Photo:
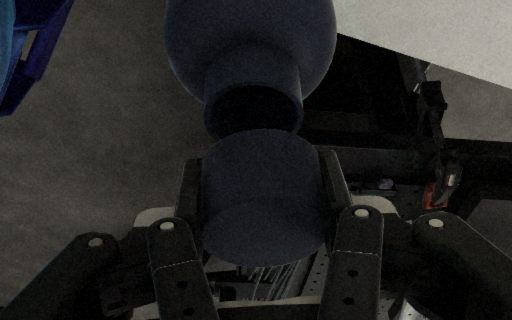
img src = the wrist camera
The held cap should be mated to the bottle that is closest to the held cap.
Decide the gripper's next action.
Move the held cap 1.6 mm to the left and 6.7 mm toward the viewer. Then push it straight on.
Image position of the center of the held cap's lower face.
(260, 168)
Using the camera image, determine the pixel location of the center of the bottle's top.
(253, 118)
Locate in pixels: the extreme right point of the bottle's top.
(304, 116)
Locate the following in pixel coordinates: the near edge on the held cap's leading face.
(258, 127)
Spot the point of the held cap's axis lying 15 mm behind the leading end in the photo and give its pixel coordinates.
(262, 203)
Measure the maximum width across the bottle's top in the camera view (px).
100
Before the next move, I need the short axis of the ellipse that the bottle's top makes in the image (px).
70
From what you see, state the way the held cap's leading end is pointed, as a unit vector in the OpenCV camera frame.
[-0.05, -0.77, 0.63]
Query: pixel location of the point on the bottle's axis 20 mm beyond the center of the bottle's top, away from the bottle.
(255, 160)
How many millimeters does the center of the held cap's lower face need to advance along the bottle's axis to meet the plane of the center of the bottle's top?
17.8 mm
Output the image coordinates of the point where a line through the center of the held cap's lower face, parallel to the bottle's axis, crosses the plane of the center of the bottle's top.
(258, 130)
